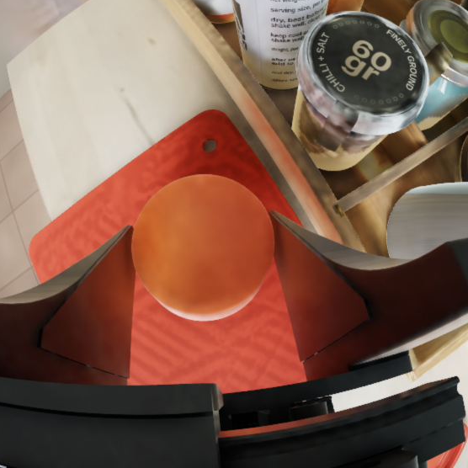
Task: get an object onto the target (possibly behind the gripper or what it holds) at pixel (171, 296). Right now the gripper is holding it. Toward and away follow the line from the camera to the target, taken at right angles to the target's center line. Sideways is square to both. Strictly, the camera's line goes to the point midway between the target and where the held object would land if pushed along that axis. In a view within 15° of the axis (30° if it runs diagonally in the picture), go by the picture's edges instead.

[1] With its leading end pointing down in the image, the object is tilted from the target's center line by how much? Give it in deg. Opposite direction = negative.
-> 9
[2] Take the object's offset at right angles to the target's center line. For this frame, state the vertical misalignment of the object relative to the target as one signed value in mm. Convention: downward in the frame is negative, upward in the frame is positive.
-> +16.0 mm
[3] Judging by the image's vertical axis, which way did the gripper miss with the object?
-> Up
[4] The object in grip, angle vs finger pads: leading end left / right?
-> right
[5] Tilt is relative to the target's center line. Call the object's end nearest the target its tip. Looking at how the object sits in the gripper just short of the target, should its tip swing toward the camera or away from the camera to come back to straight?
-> Its tip should swing 11° toward the camera.
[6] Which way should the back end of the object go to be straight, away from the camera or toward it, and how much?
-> Away from the camera, 11 degrees.
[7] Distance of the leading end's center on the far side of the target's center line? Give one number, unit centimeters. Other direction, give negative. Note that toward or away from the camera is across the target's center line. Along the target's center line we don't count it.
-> -3.19
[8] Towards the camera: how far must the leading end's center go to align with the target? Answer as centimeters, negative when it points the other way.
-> -3.19
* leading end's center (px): (204, 256)
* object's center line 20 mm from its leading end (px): (200, 249)
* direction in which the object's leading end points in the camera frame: [0.06, 0.28, 0.96]
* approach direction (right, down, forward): [0.18, 0.07, 0.98]
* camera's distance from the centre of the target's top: 20.1 cm
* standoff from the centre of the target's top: 1.36 cm
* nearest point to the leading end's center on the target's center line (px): (165, 300)
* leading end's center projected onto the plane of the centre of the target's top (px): (208, 256)
